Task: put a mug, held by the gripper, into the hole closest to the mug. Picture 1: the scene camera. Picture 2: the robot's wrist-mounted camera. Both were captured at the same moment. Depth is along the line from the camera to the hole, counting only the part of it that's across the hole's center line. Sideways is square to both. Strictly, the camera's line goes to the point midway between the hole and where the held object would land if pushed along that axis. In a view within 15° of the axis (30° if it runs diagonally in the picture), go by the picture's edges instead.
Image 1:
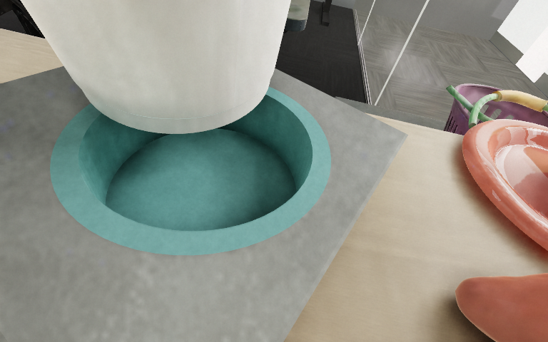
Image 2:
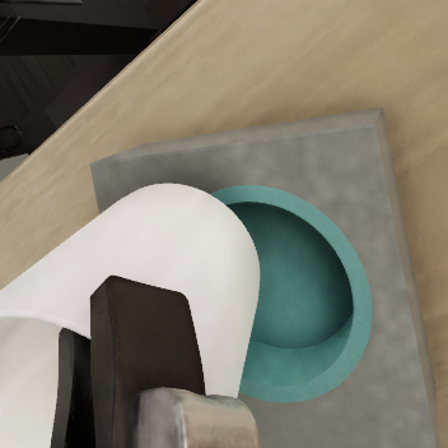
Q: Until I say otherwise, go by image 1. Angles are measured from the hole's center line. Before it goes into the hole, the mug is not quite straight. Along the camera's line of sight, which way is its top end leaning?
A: Toward the camera
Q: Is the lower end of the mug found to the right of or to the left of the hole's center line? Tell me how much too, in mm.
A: left, 6 mm
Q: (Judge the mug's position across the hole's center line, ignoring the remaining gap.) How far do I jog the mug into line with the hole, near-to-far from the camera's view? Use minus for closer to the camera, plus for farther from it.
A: -31 mm
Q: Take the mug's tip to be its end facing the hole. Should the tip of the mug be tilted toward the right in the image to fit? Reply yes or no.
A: no
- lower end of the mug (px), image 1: (182, 67)
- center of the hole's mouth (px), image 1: (206, 136)
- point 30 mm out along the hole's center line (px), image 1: (203, 40)
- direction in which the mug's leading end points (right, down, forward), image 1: [-0.15, 0.54, 0.83]
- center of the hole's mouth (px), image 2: (258, 294)
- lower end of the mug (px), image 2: (177, 264)
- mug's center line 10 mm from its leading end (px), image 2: (168, 278)
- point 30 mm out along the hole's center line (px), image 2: (230, 338)
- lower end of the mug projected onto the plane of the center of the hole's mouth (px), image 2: (185, 256)
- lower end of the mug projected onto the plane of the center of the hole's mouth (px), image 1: (184, 84)
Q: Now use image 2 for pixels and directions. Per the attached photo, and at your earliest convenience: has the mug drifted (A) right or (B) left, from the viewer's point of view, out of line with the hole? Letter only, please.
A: B
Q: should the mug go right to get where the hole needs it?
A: yes
